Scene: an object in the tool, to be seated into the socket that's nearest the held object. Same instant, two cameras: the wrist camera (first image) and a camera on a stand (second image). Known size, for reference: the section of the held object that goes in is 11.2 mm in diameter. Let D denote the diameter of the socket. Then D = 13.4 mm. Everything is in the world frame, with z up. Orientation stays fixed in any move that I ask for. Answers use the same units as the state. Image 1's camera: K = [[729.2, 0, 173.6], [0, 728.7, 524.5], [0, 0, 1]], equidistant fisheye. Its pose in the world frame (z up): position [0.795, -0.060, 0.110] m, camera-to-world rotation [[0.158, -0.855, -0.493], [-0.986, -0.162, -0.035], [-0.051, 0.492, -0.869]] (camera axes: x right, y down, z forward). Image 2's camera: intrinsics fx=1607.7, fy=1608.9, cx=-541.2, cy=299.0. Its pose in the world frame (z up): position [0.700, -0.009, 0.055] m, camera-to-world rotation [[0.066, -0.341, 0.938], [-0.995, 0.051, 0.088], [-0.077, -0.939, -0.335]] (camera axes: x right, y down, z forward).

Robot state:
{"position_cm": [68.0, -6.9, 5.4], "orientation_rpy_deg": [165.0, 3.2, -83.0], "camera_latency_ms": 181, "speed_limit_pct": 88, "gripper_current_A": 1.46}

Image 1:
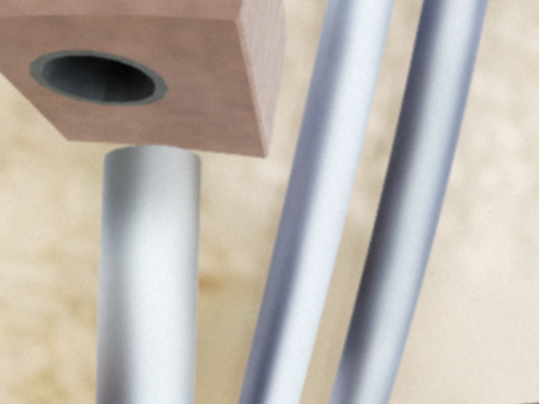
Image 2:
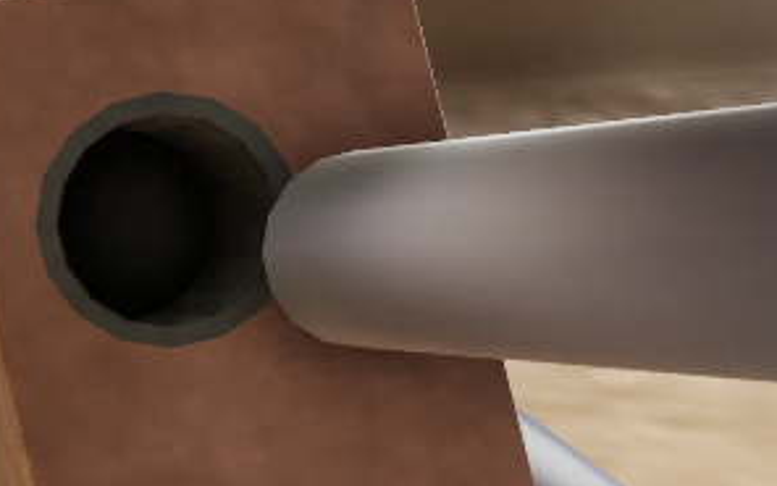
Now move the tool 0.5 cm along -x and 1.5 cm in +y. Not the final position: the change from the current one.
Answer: [-0.5, 1.5, 0.0]
